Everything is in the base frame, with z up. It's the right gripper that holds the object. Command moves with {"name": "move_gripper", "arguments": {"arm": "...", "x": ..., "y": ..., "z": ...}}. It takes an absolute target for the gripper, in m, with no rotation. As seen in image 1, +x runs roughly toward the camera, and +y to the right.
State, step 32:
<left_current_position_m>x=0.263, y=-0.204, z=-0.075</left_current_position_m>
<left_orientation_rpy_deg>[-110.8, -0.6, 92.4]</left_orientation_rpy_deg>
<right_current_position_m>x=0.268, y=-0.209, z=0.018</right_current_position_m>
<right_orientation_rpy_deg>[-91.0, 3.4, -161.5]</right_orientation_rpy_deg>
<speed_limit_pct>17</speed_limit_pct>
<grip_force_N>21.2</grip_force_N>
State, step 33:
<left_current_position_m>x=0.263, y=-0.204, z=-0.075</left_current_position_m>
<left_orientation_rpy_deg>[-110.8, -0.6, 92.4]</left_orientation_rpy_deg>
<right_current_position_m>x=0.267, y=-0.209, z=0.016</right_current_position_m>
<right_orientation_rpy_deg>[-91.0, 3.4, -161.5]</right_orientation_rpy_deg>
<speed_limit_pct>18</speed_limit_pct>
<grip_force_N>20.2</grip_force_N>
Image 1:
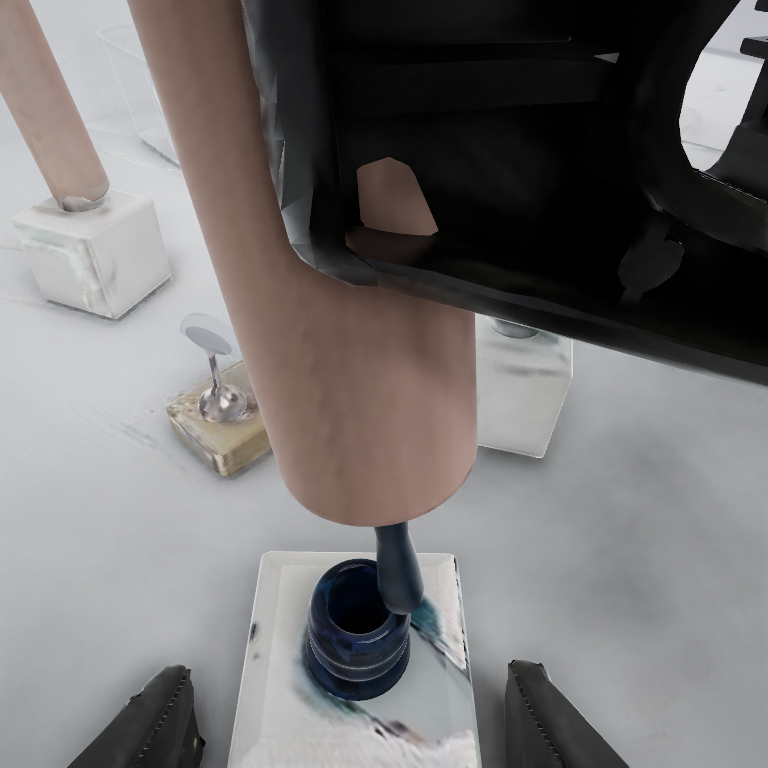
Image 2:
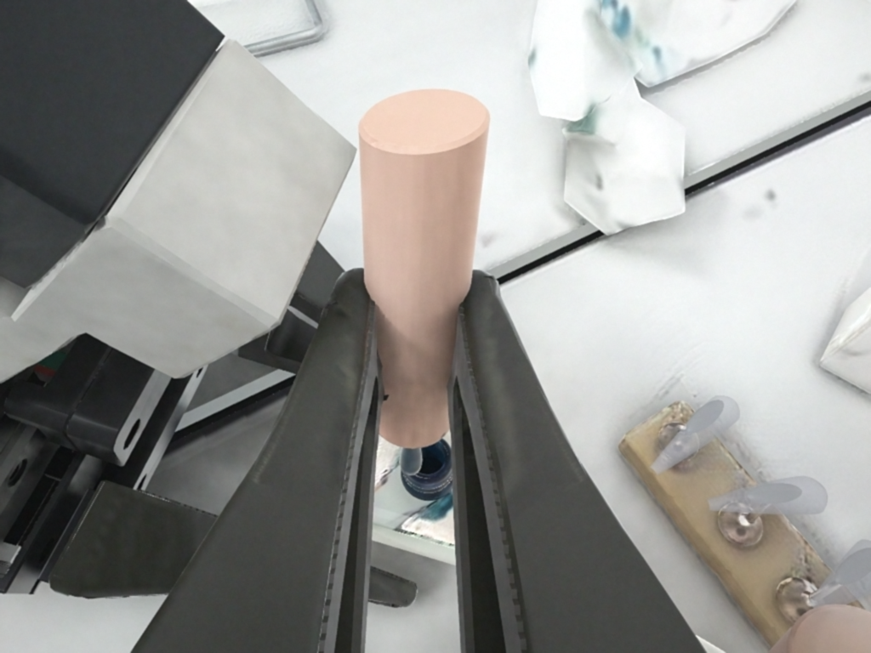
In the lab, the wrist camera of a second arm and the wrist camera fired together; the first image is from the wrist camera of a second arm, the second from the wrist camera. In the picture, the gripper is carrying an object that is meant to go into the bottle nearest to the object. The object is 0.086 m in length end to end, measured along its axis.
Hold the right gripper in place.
{"name": "move_gripper", "arguments": {"arm": "right", "x": 0.267, "y": -0.209, "z": 0.016}}
